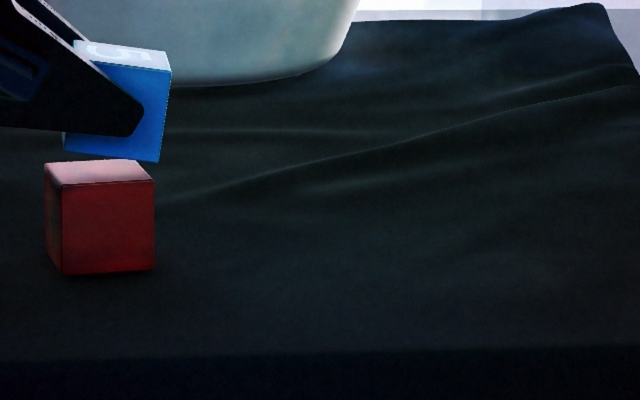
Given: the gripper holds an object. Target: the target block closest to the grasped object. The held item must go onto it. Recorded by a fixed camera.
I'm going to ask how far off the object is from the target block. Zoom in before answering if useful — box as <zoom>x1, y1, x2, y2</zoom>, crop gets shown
<zoom>10, 0, 270, 260</zoom>
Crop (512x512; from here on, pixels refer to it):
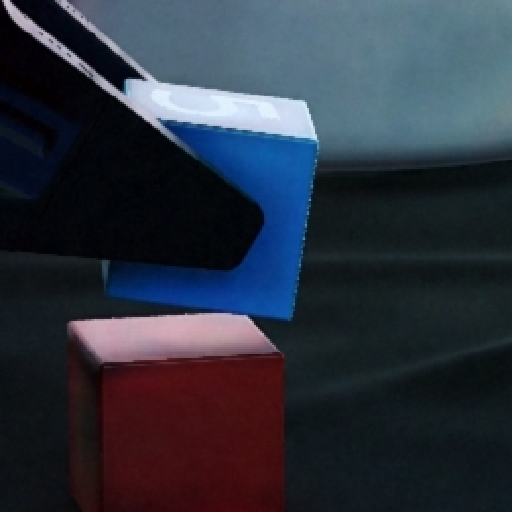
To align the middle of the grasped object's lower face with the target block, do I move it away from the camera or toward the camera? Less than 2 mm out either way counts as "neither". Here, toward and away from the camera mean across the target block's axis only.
away
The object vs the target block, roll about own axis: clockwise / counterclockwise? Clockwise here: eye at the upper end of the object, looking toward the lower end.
clockwise
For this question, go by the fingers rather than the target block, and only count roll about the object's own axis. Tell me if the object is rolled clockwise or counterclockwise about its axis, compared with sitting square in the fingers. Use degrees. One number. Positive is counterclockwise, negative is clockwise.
-1.6
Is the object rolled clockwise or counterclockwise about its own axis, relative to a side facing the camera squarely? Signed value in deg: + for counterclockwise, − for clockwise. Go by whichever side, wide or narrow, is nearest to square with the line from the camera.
4.5
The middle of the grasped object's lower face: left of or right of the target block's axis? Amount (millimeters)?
right, 3.3 mm
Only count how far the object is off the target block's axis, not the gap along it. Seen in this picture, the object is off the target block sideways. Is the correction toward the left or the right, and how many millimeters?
Toward the left, 3.3 mm
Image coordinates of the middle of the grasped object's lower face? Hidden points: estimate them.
x=194, y=287
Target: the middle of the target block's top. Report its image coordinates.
x=174, y=336
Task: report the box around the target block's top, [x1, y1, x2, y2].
[65, 309, 285, 364]
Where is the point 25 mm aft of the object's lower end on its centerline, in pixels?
x=216, y=137
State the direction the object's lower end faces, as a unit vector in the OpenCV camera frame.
[-0.16, 0.95, 0.25]
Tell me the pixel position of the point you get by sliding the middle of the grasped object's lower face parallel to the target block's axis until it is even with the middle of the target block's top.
x=194, y=341
